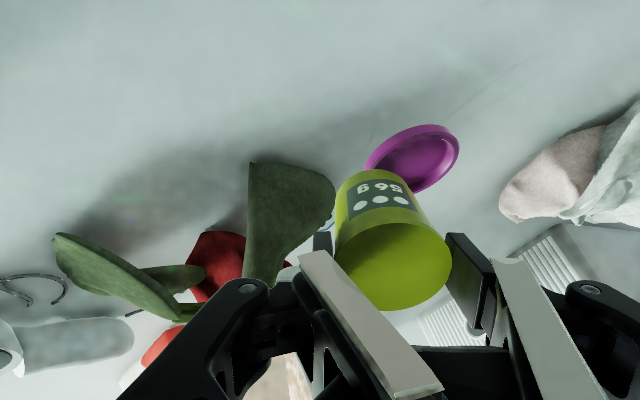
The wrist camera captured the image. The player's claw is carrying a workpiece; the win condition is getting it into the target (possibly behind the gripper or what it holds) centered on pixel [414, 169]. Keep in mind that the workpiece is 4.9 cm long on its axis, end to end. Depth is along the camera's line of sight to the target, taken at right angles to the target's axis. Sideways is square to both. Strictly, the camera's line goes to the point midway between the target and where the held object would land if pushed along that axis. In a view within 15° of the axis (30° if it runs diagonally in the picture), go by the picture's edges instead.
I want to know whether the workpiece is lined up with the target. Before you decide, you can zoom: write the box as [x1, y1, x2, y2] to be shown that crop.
[190, 60, 470, 340]
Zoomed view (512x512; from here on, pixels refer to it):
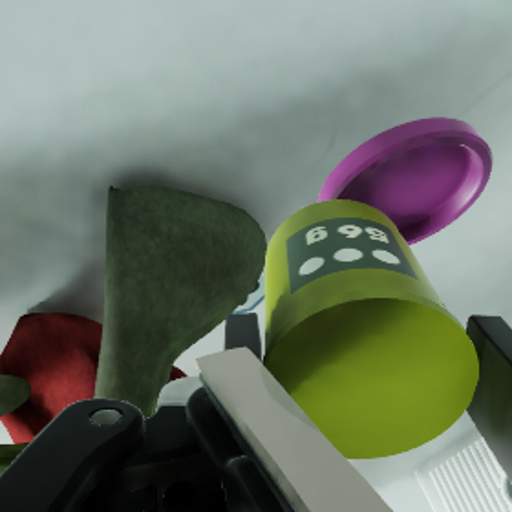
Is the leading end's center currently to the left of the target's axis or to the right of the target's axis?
left
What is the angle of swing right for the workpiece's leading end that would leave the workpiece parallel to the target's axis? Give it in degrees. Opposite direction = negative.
-5
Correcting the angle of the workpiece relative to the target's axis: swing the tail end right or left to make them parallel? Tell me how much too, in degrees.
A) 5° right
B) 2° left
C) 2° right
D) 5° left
A
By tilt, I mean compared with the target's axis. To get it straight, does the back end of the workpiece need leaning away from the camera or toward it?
Away from the camera
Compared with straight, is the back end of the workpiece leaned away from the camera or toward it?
Toward the camera
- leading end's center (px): [334, 257]
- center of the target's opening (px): [409, 199]
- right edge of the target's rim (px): [481, 164]
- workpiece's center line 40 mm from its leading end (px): [354, 356]
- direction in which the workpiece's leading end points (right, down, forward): [-0.01, -0.56, 0.83]
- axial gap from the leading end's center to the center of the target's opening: 9.6 mm
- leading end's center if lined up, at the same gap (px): [424, 226]
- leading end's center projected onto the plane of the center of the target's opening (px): [321, 229]
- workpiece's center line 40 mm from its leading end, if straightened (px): [392, 388]
